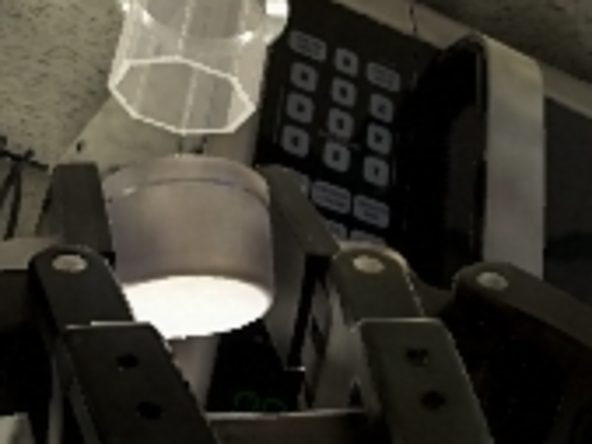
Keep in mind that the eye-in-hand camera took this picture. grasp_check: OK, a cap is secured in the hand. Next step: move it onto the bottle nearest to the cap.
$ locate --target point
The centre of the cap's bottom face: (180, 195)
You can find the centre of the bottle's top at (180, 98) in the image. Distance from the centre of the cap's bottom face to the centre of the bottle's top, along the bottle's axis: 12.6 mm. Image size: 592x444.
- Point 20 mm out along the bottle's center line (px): (157, 200)
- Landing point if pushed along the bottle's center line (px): (193, 135)
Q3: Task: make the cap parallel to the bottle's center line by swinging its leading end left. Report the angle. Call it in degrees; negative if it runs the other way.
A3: -14
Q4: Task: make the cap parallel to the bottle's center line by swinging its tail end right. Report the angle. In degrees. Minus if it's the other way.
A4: -14
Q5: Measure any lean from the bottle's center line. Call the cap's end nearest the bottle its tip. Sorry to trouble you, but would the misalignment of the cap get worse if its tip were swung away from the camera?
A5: Yes
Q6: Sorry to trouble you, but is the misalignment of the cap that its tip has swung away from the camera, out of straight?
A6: Yes
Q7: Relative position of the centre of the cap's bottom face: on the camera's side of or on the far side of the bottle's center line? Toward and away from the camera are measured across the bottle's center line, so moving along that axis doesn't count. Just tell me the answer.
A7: Far side
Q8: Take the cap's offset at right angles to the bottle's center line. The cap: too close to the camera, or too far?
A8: Too far
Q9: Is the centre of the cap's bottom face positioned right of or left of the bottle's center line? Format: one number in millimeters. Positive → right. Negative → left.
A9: +3.7
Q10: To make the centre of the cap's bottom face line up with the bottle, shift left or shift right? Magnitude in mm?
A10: Left, 3.7 mm
